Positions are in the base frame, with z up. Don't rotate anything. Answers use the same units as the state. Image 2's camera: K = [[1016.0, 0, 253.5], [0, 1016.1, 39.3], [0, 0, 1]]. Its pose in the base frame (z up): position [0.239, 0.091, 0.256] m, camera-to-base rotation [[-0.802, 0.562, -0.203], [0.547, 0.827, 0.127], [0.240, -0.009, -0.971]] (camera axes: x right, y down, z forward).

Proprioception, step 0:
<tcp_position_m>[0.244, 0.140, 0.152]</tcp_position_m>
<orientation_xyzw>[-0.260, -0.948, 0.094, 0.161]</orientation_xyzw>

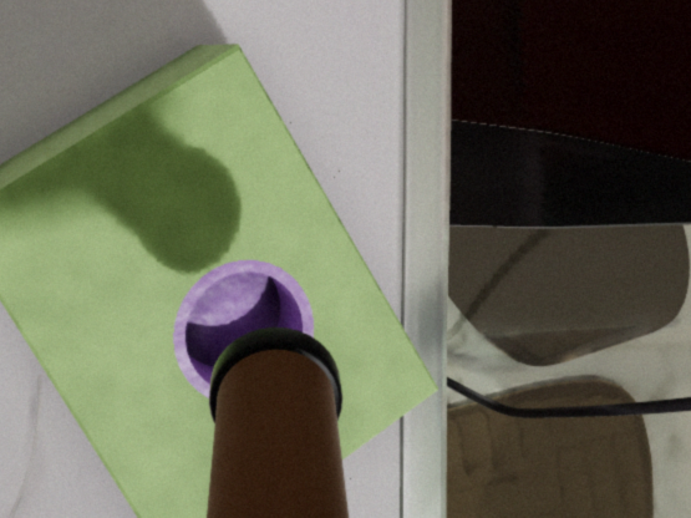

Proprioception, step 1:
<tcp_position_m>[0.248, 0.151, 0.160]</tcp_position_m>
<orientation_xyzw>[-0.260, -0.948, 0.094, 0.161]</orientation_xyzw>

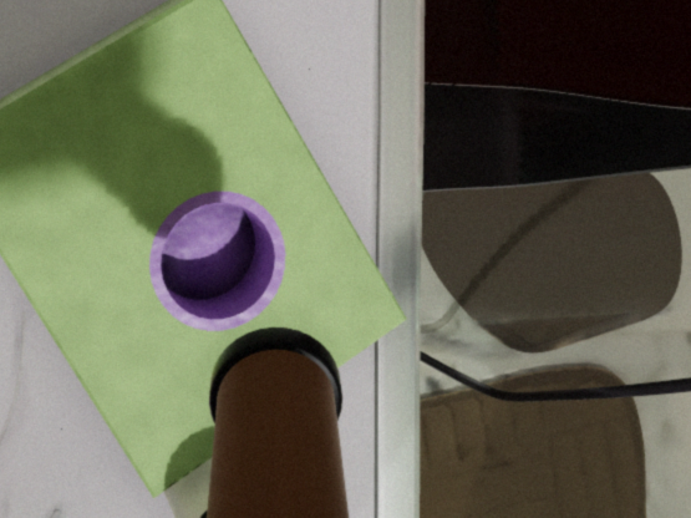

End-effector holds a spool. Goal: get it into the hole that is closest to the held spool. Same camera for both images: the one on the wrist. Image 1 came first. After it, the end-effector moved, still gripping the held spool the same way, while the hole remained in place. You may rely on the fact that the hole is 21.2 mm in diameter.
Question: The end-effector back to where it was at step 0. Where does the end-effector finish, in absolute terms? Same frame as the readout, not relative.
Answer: [0.244, 0.140, 0.152]
